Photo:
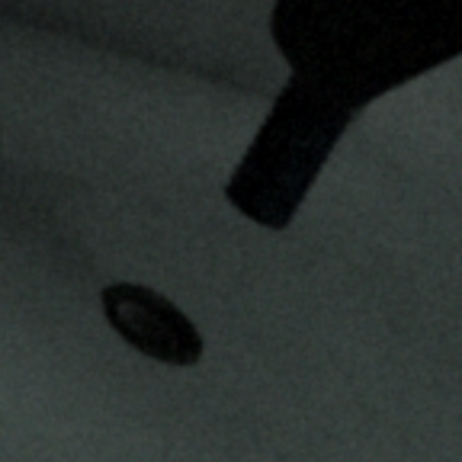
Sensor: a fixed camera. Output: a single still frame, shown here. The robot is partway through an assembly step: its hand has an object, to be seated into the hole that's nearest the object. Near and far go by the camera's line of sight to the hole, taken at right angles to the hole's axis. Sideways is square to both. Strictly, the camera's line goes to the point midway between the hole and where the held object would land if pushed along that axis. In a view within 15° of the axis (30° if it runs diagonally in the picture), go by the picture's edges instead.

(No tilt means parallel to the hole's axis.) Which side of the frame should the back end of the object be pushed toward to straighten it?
Right
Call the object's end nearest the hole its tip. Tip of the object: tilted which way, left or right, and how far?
4° to the right
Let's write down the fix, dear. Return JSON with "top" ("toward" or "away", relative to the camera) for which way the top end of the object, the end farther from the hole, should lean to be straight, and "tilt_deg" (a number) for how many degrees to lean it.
{"top": "toward", "tilt_deg": 9}
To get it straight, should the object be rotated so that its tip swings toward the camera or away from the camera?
Away from the camera
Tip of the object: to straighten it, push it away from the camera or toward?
Away
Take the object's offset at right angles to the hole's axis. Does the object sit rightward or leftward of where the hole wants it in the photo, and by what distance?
Rightward, 2.1 mm
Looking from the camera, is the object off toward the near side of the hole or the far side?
Near side
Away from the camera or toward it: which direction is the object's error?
Toward the camera.
